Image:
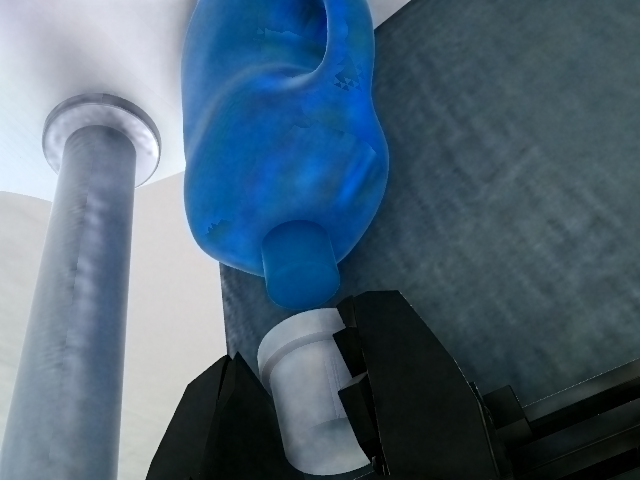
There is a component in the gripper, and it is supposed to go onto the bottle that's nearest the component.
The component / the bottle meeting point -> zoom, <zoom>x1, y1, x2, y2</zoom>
<zoom>130, 140, 470, 480</zoom>
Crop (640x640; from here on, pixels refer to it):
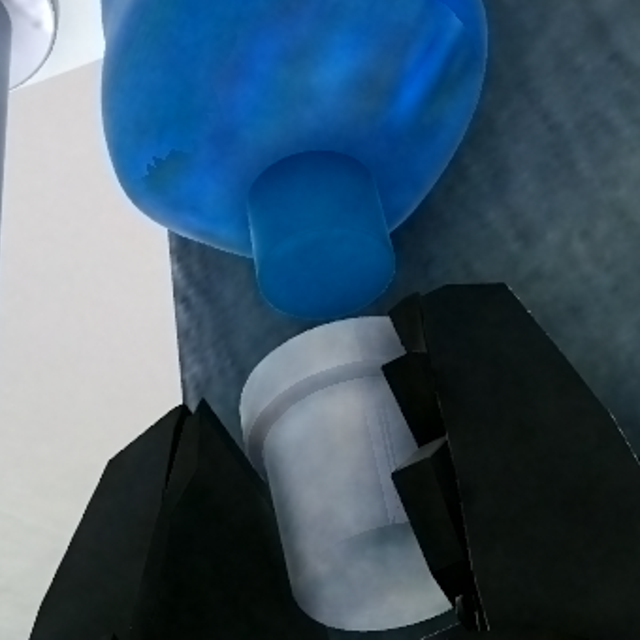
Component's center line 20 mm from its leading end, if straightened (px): (386, 553)
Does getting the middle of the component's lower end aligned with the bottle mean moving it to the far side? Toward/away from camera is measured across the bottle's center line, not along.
No
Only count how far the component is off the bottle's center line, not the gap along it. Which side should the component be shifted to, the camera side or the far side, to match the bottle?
The camera side, 10.3 mm.
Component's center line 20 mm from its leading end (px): (388, 550)
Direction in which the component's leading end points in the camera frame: [-0.18, -0.67, 0.72]
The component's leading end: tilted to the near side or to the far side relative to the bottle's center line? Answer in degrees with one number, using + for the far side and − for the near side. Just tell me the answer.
+1
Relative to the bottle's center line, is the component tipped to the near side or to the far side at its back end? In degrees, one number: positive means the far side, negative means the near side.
-1
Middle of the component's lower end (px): (353, 390)
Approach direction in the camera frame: [-0.17, -0.69, 0.71]
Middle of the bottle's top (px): (327, 276)
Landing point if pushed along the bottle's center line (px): (341, 332)
